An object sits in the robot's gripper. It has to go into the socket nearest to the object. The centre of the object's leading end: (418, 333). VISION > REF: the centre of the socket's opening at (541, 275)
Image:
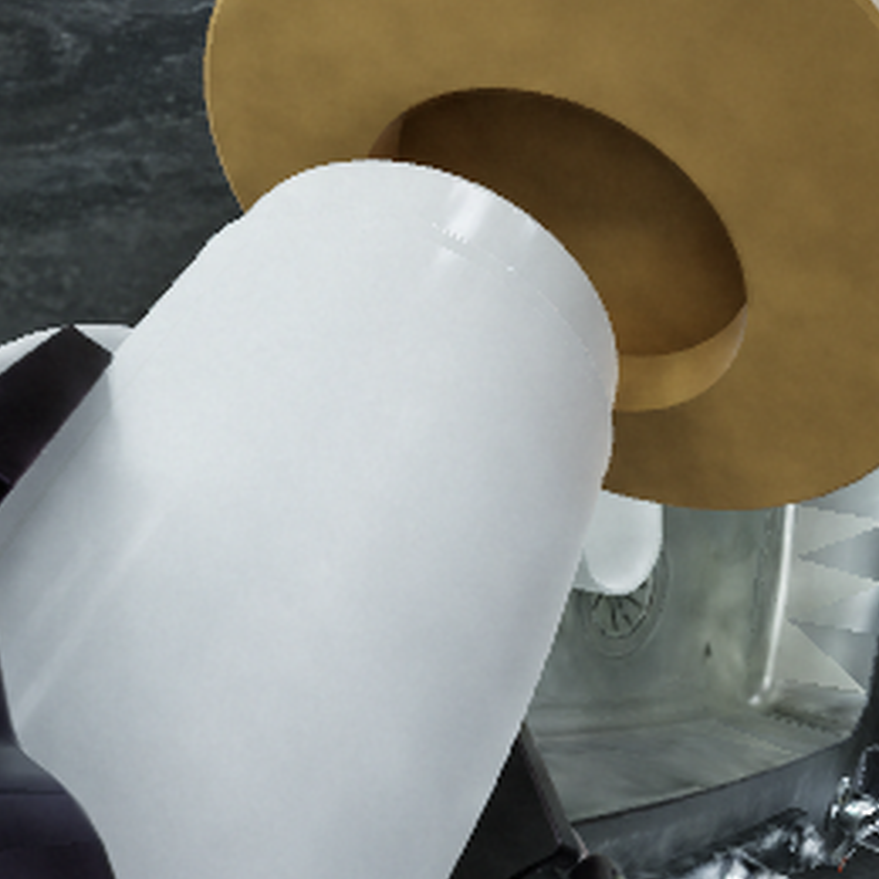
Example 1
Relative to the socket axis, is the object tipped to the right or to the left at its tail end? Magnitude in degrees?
Right, 5°
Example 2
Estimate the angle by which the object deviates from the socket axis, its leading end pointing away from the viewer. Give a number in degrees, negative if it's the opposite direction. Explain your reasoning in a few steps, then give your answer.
If it were straight, the object would be seen about 60° from end-on
It's seen about 49° from end-on
Its tail end leans 60 - 49 = 11° toward the viewer, so its leading end points away from the viewer
=> 11
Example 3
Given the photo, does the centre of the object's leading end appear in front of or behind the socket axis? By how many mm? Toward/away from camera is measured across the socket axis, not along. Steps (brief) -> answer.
Leading end at (418, 333), socket at (541, 275)
Gap along the axis ≈ 17.8 mm
Pushed straight in, it lands at (463, 263)
Its miss has a component of 31.5 px away from the viewer
Scale that way ≈ 3.54 px/mm
Offset = 31.5 / 3.54 = 8.9 mm
=> Behind, 8.9 mm
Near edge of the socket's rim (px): (636, 132)
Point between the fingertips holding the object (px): (271, 547)
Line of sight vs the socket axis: 49°
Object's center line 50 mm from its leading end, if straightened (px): (246, 588)
